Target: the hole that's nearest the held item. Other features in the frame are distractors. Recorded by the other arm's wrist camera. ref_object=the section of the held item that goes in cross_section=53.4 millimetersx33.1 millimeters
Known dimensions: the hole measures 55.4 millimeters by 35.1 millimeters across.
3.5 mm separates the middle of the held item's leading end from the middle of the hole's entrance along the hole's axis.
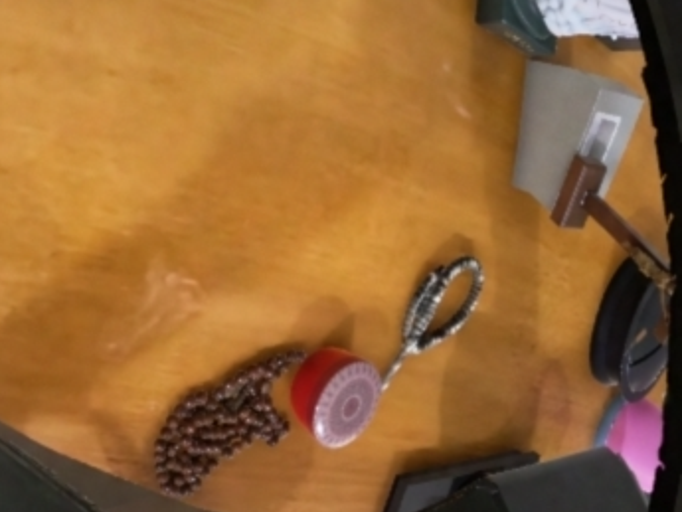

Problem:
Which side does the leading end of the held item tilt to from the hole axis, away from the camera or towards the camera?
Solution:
away
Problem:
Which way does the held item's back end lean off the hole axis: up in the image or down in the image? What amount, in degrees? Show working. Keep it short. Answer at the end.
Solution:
Leading end at [573, 187]
50 mm back along its center line: [613, 225]
If it were straight, that would be at [614, 227]
The difference has a component of 0.5 px up in the image
At about 1.36 px/mm, that's 0.5 / 1.36 = 0.4 mm
Its back end leans asin(0.4 / 50) = 0° that way
Answer: 0 degrees
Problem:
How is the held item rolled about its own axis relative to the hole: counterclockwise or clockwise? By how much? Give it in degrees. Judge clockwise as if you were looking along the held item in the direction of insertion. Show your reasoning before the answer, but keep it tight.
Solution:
Across its leading end, its midline runs from [560, 219] to [585, 155]
Matched to the hole, that would run from [559, 219] to [586, 155]
So it's rolled about 2° counterclockwise
Answer: counterclockwise, 2 degrees
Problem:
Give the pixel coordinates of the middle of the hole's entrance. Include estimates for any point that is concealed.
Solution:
[593, 153]
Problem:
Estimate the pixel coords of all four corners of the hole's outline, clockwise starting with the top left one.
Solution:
[596, 117], [617, 122], [590, 187], [568, 184]
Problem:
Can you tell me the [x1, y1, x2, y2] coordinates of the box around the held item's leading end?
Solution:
[548, 153, 597, 220]
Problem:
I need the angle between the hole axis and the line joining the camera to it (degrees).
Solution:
61 degrees
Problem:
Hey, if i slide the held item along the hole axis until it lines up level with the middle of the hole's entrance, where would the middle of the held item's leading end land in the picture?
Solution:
[570, 185]
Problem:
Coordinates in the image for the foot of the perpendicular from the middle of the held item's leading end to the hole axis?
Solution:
[596, 155]
